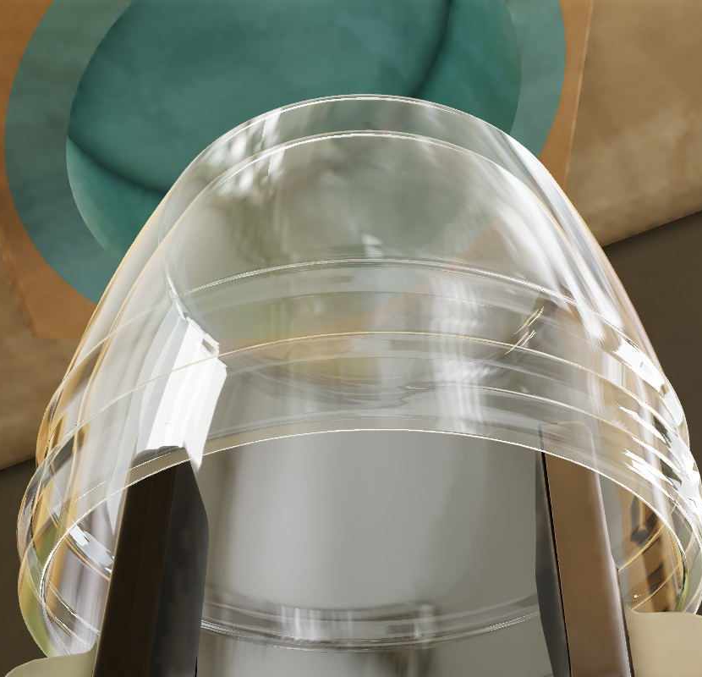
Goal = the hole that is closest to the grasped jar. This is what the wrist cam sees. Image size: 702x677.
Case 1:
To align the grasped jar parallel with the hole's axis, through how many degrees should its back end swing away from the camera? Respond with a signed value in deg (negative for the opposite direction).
8
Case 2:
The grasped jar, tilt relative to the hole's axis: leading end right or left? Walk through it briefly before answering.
Leading end at x=372, y=253
50 mm back along its center line: x=370, y=519
If it were straight, that would be at x=503, y=497
The difference has a component of 126.2 px left
At about 7.51 px/mm, that's 126.2 / 7.51 = 16.8 mm
Its back end leans asin(16.8 / 50) = 20° that way, so its leading end points right
Final answer: Right
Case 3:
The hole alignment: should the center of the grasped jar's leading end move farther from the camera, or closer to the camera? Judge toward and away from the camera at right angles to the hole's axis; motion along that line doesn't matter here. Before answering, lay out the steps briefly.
Leading end at x=372, y=253, hole at x=310, y=136
Gap along the axis ≈ 29.3 mm
Pushed straight in, it lands at x=314, y=143
Its miss has a component of 8.2 px farther from the camera
Scale that way ≈ 4.36 px/mm
Offset = 8.2 / 4.36 = 1.9 mm
Final answer: Closer
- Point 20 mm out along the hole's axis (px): x=349, y=209
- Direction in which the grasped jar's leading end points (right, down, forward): [-0.06, -0.75, 0.66]
